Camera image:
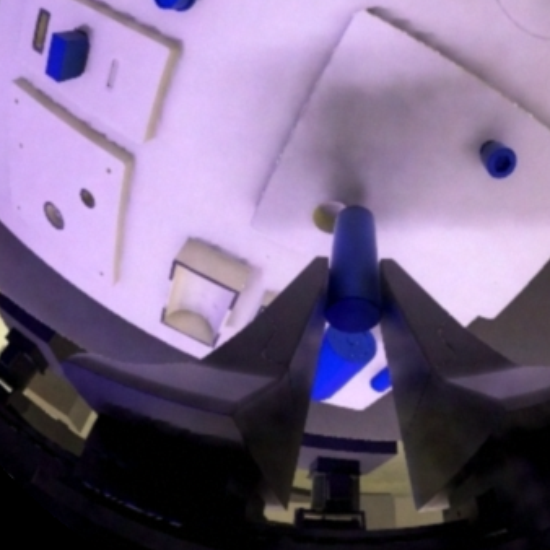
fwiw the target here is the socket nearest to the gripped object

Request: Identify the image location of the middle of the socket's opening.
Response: (332, 218)
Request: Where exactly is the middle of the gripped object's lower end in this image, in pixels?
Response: (355, 222)
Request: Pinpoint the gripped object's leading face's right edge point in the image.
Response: (375, 223)
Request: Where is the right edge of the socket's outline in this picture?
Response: (351, 219)
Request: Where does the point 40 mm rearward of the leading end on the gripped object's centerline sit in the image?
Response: (353, 292)
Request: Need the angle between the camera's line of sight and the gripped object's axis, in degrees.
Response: 32.8°
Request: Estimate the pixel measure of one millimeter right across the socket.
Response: 2.3
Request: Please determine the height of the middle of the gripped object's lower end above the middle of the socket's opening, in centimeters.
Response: 1.0 cm
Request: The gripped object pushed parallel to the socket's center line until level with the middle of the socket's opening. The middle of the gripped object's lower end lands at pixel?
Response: (355, 208)
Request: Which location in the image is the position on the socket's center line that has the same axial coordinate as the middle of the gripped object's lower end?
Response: (330, 231)
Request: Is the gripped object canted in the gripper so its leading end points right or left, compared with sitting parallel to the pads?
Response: Right
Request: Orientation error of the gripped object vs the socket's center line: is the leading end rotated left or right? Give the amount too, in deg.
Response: Right, 0.8°
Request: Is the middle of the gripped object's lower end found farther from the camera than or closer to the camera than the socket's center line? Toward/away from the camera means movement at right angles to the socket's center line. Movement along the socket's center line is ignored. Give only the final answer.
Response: Closer
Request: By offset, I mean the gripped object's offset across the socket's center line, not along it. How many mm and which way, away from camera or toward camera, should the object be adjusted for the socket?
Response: 6 mm away from the camera.
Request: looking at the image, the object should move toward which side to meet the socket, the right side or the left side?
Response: the left side
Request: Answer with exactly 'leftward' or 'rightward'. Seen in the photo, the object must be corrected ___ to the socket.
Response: leftward
